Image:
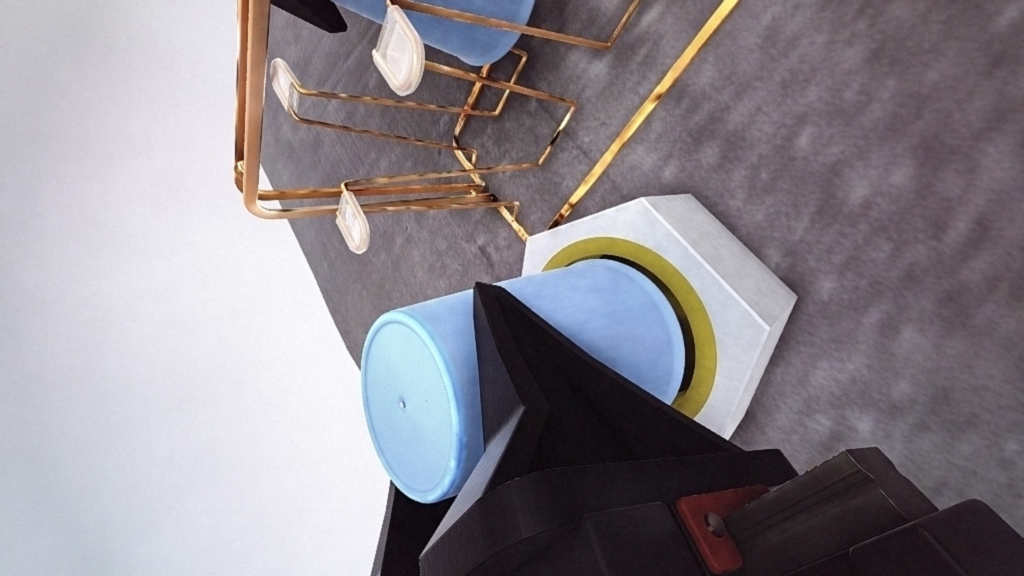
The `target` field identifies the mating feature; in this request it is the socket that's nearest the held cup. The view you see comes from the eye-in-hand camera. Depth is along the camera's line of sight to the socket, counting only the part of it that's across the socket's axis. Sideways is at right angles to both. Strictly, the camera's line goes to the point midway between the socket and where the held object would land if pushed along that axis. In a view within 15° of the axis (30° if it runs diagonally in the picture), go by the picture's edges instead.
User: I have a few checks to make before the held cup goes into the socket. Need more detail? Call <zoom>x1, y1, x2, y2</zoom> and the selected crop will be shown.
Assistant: <zoom>280, 56, 800, 576</zoom>
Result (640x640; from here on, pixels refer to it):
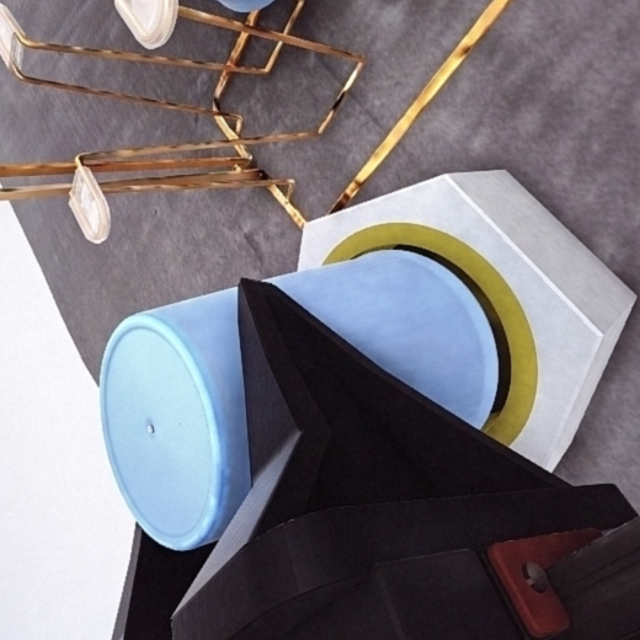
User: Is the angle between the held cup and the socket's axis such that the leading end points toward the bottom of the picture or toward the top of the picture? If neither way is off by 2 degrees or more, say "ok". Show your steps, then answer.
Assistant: Leading end at [392, 354]
50 mm back along its center line: [308, 380]
If it were straight, that would be at [309, 399]
The difference has a component of 17.3 px toward the top of the picture
At about 3.14 px/mm, that's 17.3 / 3.14 = 5.5 mm
Its tail end leans asin(5.5 / 50) = 6° that way, so its leading end points toward the bottom of the picture
Answer: Down
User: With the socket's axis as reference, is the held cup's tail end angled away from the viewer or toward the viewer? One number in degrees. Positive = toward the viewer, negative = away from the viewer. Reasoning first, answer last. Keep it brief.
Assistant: If it were straight, the held cup would be seen about 38° from end-on
It's seen about 34° from end-on
Its tail end leans 38 - 34 = 4° toward the viewer, so its leading end points away from the viewer
Answer: 4
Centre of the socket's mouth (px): [401, 348]
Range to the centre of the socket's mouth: 20.2 cm
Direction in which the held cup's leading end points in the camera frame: [0.71, -0.07, 0.71]
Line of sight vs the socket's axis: 37 degrees
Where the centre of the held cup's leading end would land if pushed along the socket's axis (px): [402, 348]
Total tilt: 8 degrees
